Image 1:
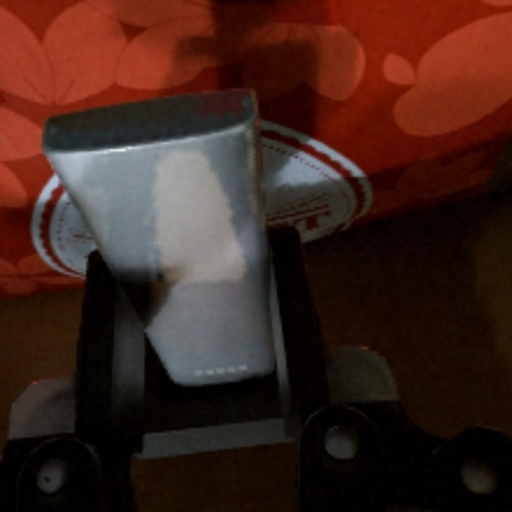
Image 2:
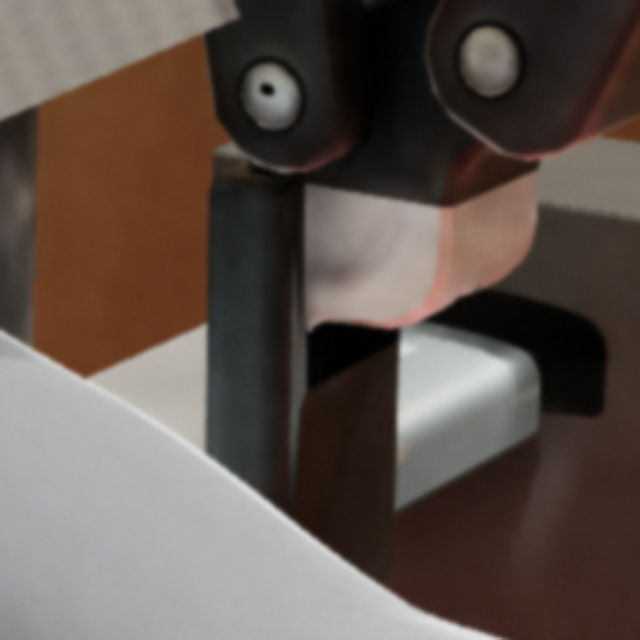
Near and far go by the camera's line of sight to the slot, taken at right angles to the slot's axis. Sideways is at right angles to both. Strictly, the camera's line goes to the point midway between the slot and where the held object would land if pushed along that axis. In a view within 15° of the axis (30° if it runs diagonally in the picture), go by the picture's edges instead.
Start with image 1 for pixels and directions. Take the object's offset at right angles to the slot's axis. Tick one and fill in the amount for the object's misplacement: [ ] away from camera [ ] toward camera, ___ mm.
Away from camera, 1.4 mm

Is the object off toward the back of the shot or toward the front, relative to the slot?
Toward the back

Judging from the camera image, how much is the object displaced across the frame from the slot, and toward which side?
5.2 mm toward the right
